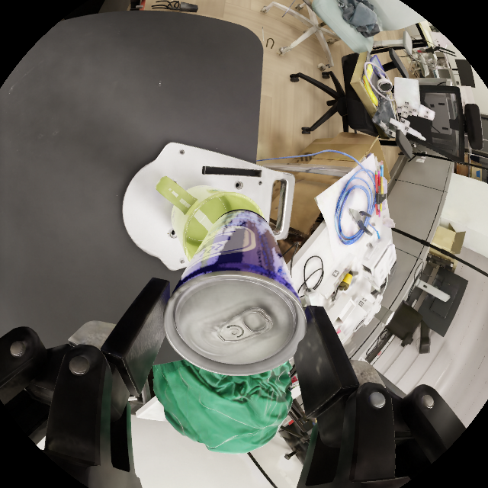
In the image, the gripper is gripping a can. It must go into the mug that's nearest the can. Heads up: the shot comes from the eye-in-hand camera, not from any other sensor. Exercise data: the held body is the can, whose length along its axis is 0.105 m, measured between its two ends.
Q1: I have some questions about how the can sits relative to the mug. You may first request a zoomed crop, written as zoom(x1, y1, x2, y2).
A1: zoom(170, 130, 430, 390)
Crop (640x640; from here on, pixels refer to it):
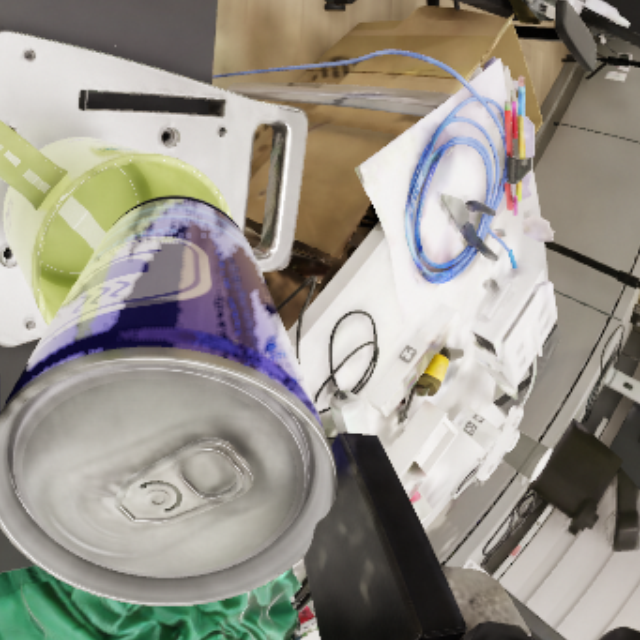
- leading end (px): [175, 272]

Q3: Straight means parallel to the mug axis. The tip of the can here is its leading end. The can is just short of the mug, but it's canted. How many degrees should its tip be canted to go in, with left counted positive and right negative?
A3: +27°

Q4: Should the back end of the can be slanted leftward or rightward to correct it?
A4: It should be slanted rightward.
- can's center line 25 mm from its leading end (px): [173, 301]
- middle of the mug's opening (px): [143, 265]
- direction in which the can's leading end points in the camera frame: [0.01, -0.34, 0.94]
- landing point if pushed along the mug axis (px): [143, 248]

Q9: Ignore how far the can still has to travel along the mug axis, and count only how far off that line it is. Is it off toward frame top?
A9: Yes
